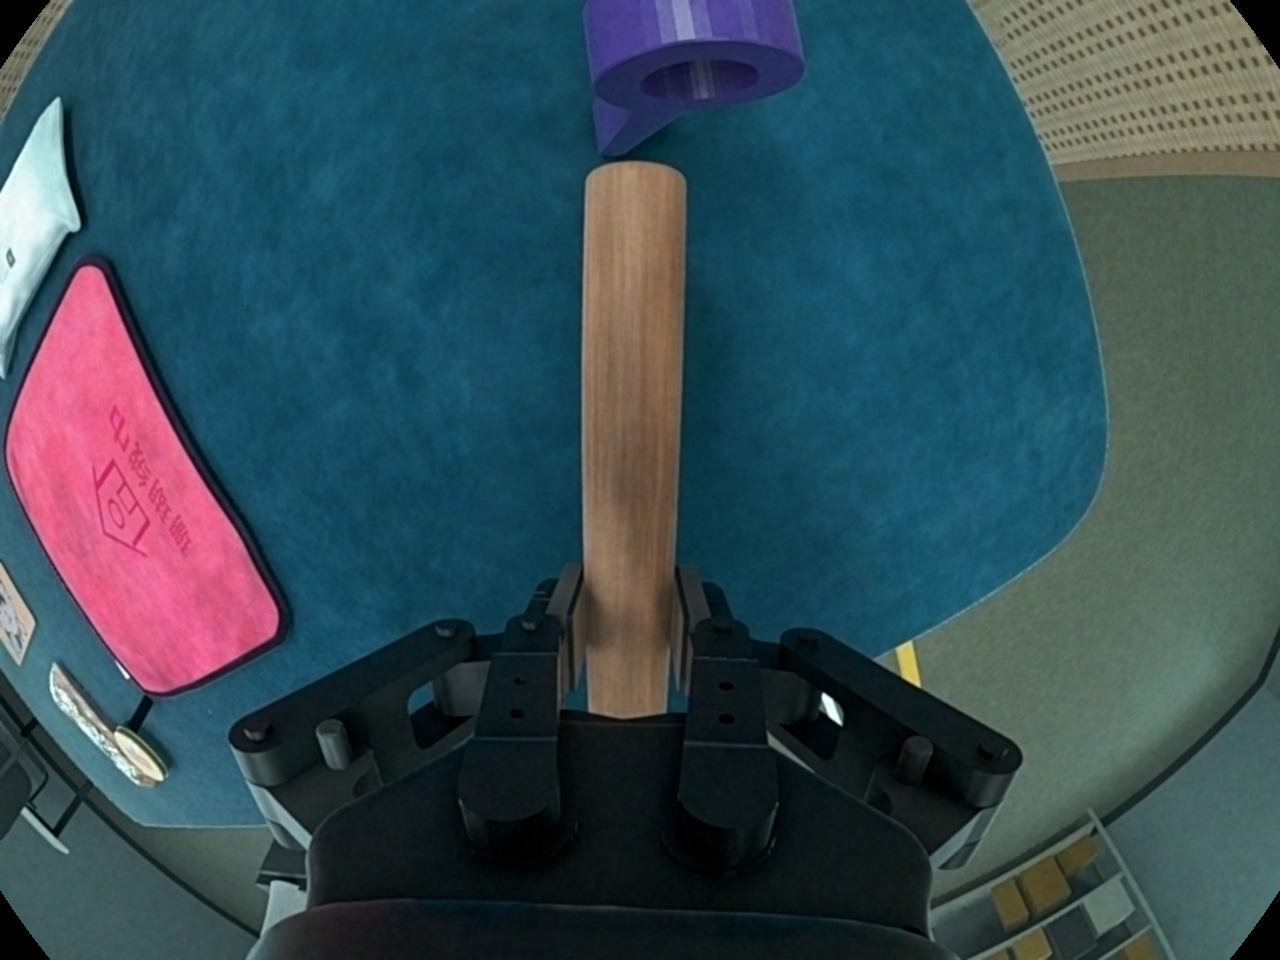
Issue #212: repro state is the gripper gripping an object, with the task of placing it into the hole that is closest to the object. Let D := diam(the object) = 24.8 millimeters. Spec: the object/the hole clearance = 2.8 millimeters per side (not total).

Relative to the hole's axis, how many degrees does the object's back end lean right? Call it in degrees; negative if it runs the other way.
-8

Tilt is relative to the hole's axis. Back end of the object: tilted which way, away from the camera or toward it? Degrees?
Toward the camera, 7°

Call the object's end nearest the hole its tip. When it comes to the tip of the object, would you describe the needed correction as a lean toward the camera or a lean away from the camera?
Toward
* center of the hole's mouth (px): (699, 81)
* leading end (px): (636, 173)
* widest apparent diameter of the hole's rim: 122 px
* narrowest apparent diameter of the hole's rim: 39 px
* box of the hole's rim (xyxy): [639, 59, 760, 99]
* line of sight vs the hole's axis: 70 deg
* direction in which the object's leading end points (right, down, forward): [0.02, -0.96, -0.27]
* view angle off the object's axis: 72 deg
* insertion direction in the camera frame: [-0.12, -0.92, -0.38]
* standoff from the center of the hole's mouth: 24 mm
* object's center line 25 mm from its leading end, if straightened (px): (648, 268)
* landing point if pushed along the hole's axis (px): (624, 90)
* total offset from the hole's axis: 19 mm
